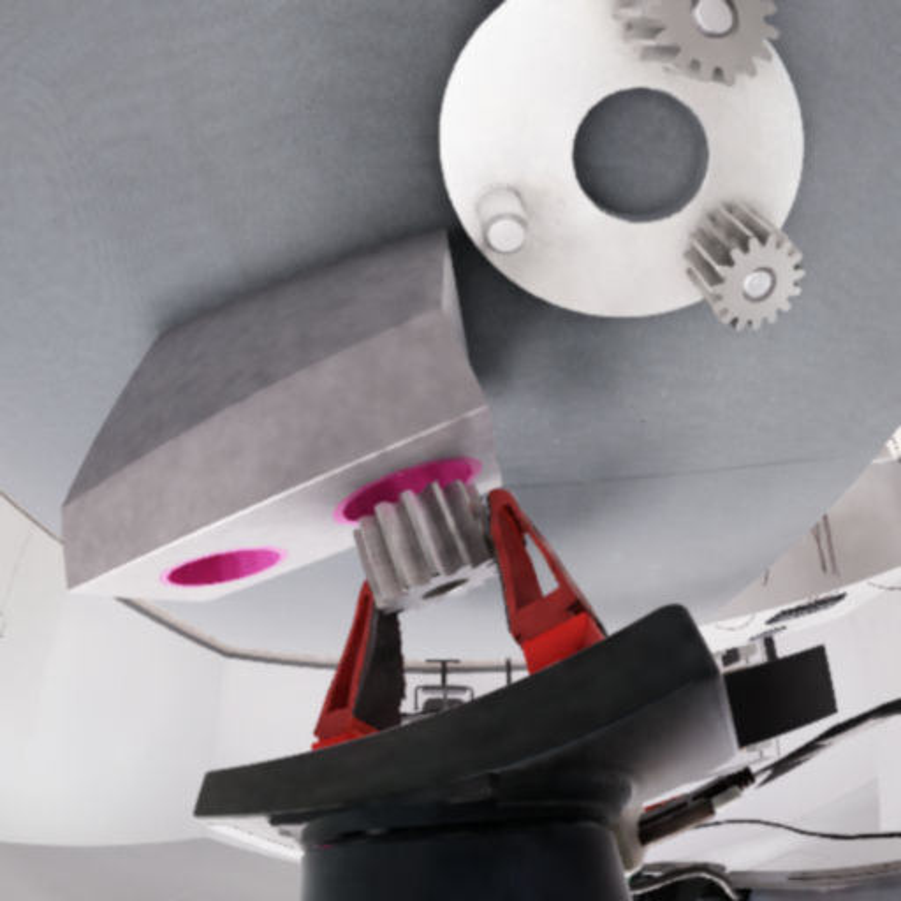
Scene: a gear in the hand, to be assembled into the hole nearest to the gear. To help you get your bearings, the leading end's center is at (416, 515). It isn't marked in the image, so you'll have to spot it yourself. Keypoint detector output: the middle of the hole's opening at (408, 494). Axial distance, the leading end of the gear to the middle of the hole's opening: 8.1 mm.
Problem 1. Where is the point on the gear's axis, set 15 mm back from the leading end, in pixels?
(433, 557)

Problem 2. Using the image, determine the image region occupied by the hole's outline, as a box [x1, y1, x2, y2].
[342, 462, 472, 522]

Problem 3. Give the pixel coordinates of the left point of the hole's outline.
(344, 518)

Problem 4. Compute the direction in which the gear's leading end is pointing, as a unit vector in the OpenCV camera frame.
[-0.36, -0.81, 0.46]

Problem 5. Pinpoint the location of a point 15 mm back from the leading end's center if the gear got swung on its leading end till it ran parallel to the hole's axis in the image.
(433, 559)

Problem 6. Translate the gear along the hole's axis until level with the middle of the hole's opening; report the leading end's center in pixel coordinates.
(408, 492)

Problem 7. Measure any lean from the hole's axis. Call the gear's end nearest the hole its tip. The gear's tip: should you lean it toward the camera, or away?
toward
